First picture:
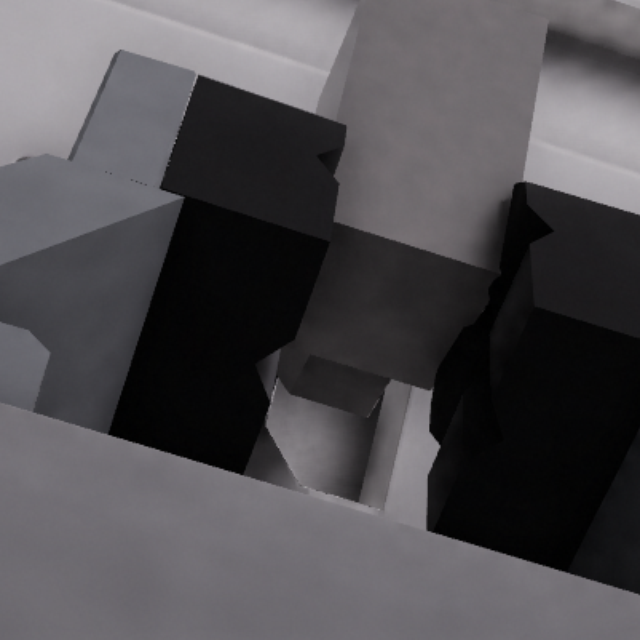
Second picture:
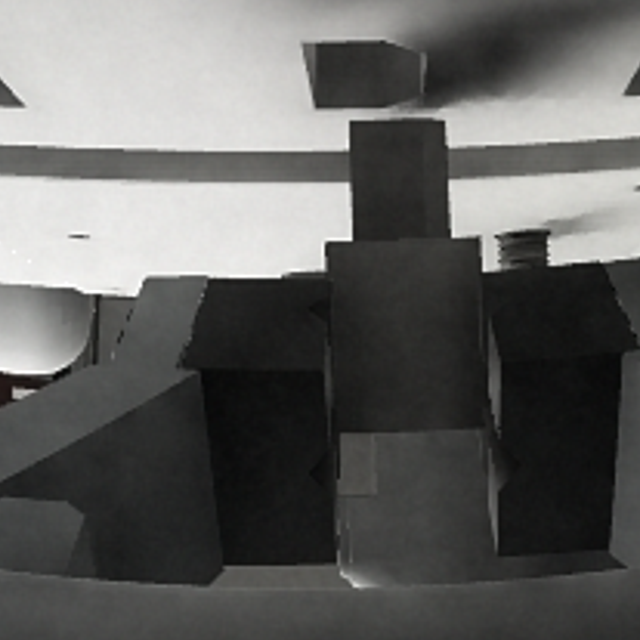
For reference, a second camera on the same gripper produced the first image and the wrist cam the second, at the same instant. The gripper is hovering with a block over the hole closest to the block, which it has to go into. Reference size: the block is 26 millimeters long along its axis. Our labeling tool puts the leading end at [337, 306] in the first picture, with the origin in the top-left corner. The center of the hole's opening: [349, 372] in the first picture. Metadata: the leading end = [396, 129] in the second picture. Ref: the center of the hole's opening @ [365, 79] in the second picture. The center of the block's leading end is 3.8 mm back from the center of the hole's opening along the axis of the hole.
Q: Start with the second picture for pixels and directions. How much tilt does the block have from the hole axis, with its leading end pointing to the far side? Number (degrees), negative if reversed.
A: -9.5
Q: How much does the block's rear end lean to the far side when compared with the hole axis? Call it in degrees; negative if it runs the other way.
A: 9.5
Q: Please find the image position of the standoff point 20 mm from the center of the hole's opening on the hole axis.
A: [369, 303]
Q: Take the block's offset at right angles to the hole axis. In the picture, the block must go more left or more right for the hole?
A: More left
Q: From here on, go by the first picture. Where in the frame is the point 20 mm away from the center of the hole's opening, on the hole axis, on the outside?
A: [417, 282]
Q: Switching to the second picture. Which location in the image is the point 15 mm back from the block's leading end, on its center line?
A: [403, 295]
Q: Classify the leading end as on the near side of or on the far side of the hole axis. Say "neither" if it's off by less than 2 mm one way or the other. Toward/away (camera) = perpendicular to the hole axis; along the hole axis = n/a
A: far side
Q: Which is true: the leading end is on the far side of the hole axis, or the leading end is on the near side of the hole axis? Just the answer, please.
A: far side
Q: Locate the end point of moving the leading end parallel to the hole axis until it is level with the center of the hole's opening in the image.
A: [395, 90]
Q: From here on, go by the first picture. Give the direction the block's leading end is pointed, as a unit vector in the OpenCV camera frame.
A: [-0.26, 0.56, 0.79]
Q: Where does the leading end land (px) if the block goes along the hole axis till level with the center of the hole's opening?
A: [326, 322]
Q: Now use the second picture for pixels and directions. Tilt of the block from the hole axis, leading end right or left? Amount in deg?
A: left, 0.5 deg
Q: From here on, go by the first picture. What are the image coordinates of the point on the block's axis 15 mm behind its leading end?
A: [391, 200]
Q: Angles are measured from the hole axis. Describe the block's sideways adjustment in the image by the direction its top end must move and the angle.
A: Left, 1.7°
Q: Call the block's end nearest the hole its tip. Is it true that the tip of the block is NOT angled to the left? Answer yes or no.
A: no
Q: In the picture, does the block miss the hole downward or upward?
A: It misses upward in the picture.
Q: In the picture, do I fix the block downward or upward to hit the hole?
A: Fix it downward in the picture.
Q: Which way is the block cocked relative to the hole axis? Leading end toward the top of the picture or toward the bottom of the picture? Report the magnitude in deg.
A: down, 9.4 deg
